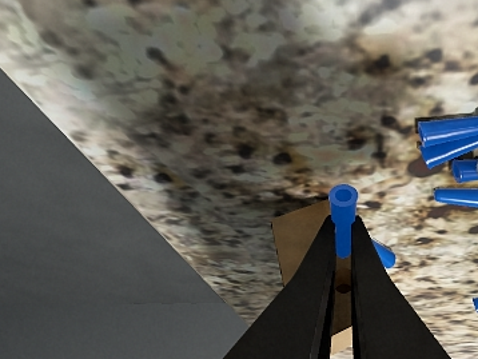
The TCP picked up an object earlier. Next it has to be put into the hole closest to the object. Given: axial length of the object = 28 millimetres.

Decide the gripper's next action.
Swing the object's rear end 12 degrees closer to the camera, pivoting on its leading end. Shift the object 3.0 mm closer to the camera. Then push it straight in.
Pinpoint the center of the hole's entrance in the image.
(343, 280)
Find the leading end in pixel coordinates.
(343, 252)
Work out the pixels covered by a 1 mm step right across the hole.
2.6
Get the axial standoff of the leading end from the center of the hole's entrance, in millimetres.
16.7
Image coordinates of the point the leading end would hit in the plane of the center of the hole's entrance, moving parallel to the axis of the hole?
(343, 271)
